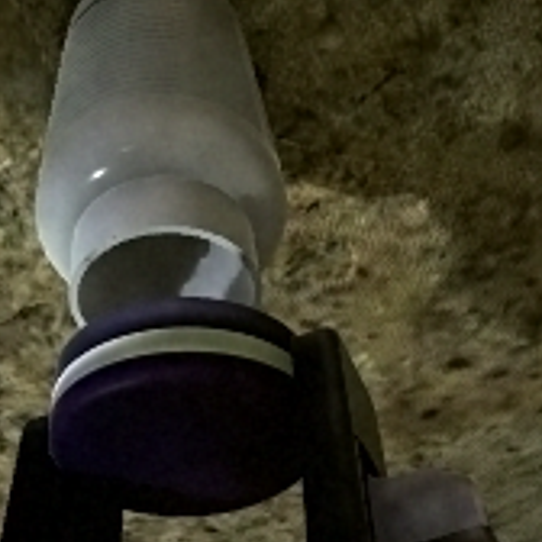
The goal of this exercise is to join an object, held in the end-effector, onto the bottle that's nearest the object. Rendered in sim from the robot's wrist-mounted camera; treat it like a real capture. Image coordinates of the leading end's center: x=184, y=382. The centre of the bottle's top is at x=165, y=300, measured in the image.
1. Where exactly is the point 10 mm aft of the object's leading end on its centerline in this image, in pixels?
x=185, y=434
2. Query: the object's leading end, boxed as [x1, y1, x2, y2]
[55, 294, 312, 450]
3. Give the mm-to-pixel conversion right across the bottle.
5.7
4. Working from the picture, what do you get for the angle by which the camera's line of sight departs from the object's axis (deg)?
52.0°
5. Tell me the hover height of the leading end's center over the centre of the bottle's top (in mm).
19 mm
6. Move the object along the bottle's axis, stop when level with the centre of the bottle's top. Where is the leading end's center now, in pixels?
x=178, y=297
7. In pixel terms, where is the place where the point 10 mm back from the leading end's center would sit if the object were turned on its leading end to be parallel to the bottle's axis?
x=188, y=434
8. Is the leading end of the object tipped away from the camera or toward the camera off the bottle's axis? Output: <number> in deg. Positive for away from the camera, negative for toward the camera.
-0.6
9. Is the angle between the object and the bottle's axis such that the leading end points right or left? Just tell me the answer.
Right
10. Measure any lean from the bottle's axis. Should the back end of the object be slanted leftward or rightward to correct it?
It should be slanted rightward.
